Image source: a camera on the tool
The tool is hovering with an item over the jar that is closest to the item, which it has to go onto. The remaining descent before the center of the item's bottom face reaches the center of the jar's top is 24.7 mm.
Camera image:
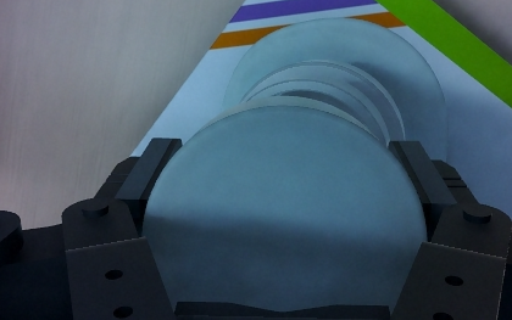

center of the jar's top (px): (302, 164)
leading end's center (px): (283, 215)
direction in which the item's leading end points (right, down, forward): [0.04, -0.12, 0.99]
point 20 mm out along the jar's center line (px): (288, 181)
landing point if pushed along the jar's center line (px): (301, 189)
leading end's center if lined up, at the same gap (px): (284, 185)
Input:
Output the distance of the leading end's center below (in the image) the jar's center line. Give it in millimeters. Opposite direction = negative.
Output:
6.8
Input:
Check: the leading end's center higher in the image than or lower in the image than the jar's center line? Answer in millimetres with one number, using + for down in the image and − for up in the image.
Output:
6.8
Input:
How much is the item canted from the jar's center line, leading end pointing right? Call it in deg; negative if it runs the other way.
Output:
-11
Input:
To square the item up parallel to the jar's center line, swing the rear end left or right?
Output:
left
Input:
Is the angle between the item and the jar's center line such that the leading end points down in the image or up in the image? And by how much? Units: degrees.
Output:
down, 1°
